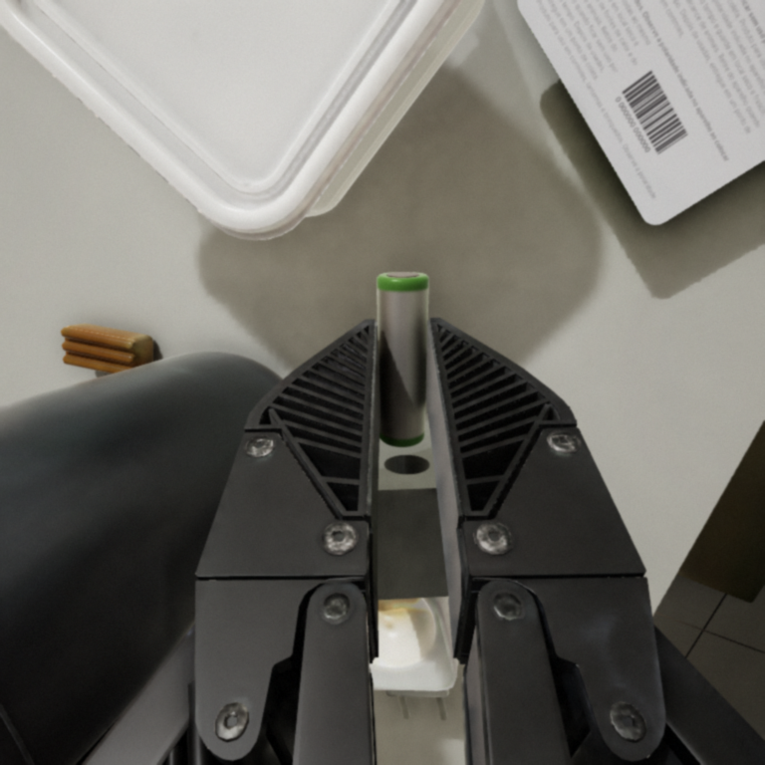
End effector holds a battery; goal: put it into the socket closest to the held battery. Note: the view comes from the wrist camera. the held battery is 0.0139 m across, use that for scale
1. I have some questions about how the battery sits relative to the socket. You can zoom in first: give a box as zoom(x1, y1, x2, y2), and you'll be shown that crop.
zoom(180, 320, 500, 640)
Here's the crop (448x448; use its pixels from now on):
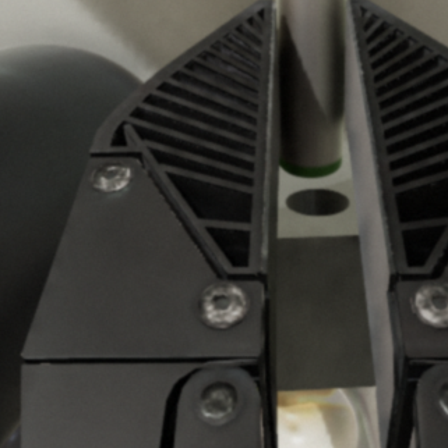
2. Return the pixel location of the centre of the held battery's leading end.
(310, 168)
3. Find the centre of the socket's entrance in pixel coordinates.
(317, 201)
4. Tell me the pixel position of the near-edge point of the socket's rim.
(317, 216)
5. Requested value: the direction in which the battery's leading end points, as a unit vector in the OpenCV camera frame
[0.01, 0.93, 0.37]
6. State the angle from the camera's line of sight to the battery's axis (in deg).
61
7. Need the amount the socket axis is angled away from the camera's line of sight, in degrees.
65
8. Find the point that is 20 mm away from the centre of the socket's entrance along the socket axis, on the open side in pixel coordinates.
(317, 119)
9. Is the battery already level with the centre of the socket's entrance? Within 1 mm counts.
no
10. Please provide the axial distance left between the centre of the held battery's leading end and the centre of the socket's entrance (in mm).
10.1
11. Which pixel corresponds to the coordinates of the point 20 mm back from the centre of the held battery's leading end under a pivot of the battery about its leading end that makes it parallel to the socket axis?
(310, 80)
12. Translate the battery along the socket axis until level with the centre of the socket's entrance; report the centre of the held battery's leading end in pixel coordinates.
(310, 210)
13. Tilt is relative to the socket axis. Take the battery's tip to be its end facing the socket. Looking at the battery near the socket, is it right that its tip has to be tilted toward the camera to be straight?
Yes
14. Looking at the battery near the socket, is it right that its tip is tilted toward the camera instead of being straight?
No
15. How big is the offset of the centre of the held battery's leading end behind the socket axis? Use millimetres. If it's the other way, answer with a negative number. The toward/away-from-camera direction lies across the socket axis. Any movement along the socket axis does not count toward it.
-4.7
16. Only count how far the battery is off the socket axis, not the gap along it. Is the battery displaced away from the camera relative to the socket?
No
